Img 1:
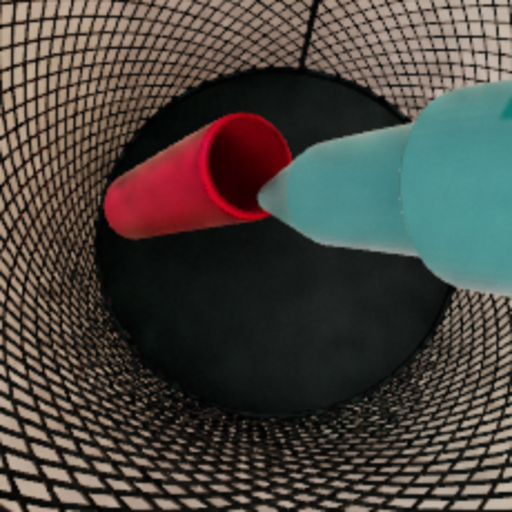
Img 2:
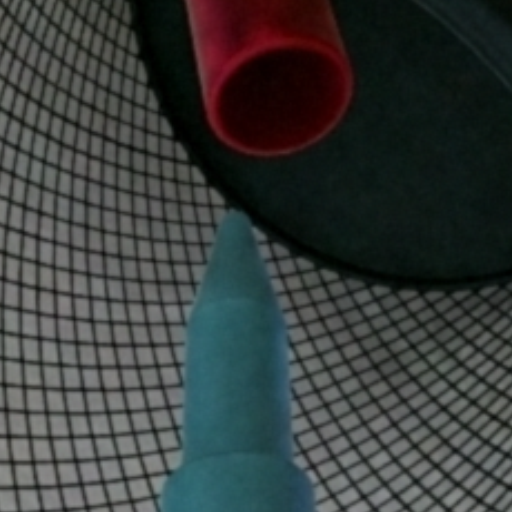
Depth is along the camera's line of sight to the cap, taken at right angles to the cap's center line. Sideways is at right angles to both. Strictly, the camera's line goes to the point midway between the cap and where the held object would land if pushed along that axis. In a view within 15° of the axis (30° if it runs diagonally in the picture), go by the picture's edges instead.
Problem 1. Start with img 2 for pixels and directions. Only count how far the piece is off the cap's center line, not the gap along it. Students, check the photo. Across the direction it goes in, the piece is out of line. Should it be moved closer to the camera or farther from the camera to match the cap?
Closer

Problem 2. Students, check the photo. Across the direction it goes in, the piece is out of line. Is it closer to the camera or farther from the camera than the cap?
Farther

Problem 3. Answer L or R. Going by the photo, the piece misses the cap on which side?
L

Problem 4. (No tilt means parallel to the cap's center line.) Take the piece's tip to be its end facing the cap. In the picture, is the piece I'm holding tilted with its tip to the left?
No

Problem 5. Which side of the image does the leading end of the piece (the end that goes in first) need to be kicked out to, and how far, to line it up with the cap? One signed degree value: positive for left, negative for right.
10°
